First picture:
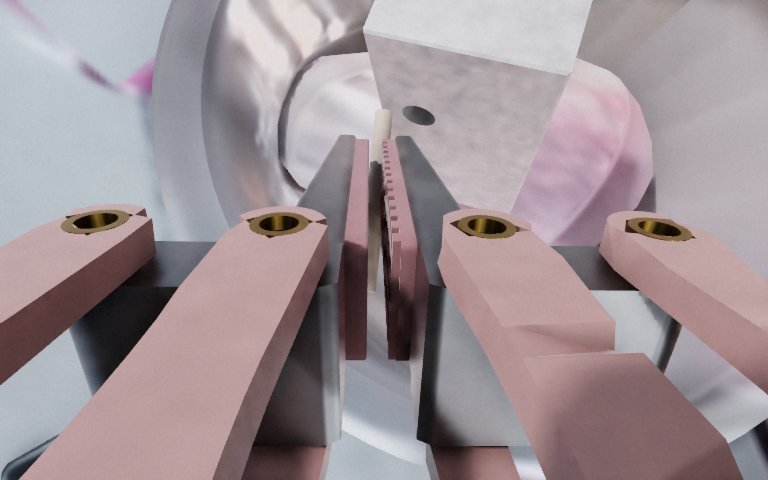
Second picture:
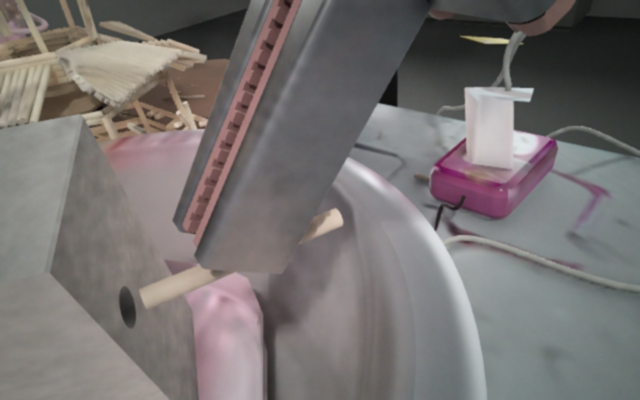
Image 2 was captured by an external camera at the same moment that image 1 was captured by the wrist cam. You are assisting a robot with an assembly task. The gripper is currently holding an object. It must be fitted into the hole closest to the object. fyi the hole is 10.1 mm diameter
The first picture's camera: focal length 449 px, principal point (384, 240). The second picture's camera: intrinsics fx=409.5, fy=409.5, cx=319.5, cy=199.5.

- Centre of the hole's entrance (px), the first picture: (418, 115)
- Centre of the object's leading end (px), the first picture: (383, 113)
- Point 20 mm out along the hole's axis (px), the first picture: (396, 176)
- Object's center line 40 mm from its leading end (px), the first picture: (369, 259)
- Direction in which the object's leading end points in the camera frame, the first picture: [0.09, -0.98, 0.20]
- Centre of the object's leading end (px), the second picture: (143, 299)
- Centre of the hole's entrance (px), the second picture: (127, 307)
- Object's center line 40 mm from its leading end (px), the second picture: (310, 229)
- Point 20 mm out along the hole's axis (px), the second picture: (212, 285)
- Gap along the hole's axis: 7.5 mm
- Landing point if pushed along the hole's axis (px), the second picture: (106, 309)
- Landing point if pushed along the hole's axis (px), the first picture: (393, 89)

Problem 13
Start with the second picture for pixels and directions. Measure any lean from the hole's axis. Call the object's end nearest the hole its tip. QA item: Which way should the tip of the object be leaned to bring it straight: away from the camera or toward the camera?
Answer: The tip should be leaned 11° away from the camera.

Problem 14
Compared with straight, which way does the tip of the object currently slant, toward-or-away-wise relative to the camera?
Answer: Toward the camera

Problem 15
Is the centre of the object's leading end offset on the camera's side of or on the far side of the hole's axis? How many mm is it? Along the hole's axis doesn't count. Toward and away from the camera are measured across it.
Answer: Camera's side, 12.5 mm

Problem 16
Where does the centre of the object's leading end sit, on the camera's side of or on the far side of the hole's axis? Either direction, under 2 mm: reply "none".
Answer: Camera's side

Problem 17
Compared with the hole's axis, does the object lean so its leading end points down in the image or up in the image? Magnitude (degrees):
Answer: Down, 9 deg

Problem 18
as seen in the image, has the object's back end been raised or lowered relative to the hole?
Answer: it's been raised.
